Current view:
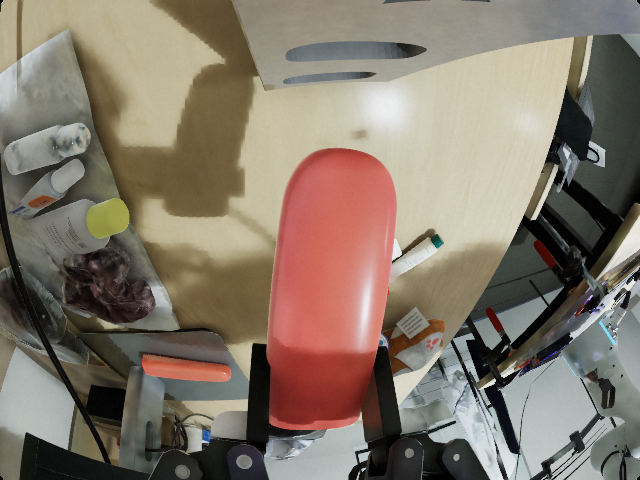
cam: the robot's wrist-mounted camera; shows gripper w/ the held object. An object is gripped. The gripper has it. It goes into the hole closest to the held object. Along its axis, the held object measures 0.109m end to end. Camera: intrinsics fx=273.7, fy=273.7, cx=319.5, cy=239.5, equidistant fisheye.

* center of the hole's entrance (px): (357, 51)
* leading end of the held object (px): (346, 148)
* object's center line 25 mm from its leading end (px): (336, 231)
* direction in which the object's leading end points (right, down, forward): [0.10, -0.96, -0.28]
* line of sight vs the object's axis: 87 degrees
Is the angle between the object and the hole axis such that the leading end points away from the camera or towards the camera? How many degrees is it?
9 degrees away
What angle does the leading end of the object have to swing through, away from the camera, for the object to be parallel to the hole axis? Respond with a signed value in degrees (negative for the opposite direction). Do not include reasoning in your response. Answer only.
-9
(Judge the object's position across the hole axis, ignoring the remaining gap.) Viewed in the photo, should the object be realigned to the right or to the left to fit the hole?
Right
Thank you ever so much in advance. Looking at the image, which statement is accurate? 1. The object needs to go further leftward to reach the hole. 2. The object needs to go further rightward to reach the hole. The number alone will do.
2
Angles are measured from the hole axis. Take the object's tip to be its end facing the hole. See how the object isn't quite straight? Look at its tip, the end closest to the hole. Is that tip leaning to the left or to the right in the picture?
Right
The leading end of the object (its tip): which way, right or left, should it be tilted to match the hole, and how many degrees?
Left, 11°
